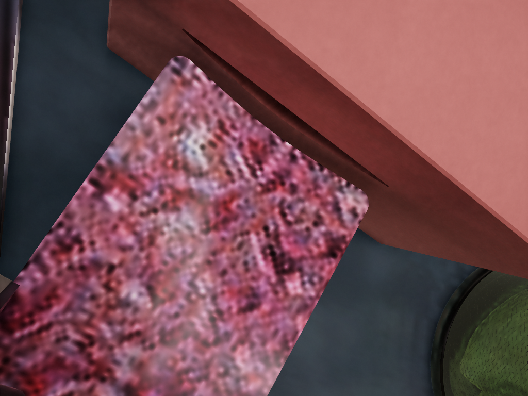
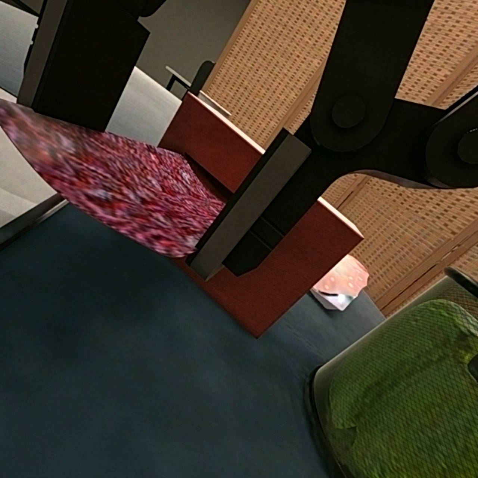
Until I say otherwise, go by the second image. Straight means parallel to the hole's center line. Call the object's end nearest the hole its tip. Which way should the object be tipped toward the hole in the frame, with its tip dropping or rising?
rising

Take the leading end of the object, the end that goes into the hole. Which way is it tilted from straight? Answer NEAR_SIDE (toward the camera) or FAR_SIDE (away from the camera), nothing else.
FAR_SIDE

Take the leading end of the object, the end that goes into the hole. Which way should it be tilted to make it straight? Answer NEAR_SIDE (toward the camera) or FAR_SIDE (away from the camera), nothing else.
NEAR_SIDE
